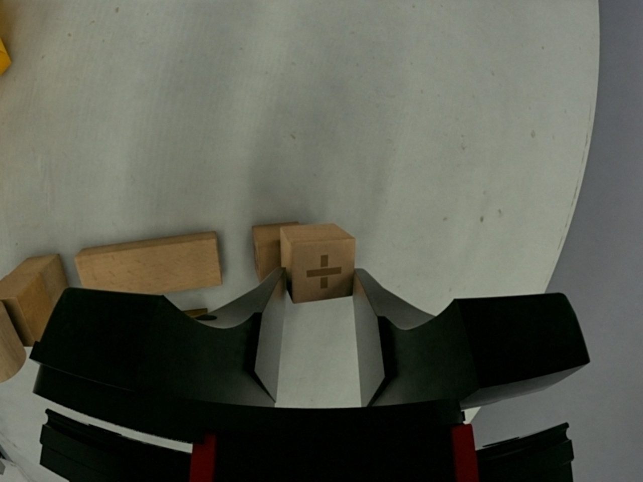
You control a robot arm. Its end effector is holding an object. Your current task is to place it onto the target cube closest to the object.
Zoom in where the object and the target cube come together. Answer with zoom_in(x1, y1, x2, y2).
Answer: zoom_in(230, 170, 380, 320)
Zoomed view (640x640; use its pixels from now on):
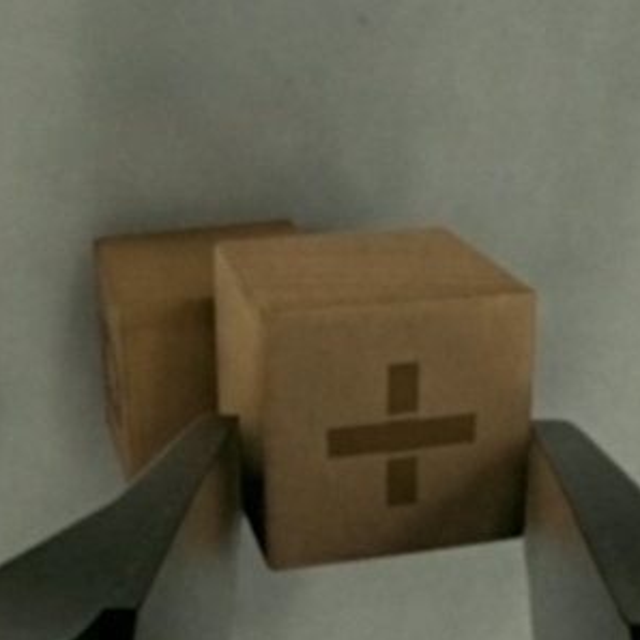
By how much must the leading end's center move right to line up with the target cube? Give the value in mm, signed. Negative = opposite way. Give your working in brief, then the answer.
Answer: Leading end at [332, 345], target cube at [242, 403]
Gap along the axis ≈ 3.1 mm
Pushed straight on, it lands at [325, 336]
Its miss has a component of 85.9 px right
Scale that way ≈ 7.57 px/mm
Offset = 85.9 / 7.57 = 11.3 mm
=> -11.3
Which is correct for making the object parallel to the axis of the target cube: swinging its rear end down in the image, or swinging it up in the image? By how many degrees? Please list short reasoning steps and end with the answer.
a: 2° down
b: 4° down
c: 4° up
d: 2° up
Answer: Leading end at [332, 345]
30 mm back along its center line: [402, 435]
If it were straight, that would be at [414, 449]
The difference has a component of 16.2 px up in the image
At about 8.36 px/mm, that's 16.2 / 8.36 = 1.9 mm
Its rear end leans asin(1.9 / 30) = 4° that way, so its leading end points down in the image
=> b
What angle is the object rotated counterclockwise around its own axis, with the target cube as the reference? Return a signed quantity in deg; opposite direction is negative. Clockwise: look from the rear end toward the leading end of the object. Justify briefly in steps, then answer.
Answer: Across its leading end, its midline runs from [216, 355] to [444, 335]
Matched to the target cube, that would run from [216, 358] to [444, 333]
So it's rolled about 1° clockwise
=> -1
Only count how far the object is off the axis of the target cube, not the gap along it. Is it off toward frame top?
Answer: Yes
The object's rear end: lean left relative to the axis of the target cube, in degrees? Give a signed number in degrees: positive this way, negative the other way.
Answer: 3
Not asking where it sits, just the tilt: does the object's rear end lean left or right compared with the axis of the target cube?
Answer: Left
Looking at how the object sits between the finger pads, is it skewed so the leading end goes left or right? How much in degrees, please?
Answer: Left, 17°
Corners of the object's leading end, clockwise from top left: [212, 239], [447, 224], [442, 441], [220, 465]
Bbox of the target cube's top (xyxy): [118, 280, 355, 522]
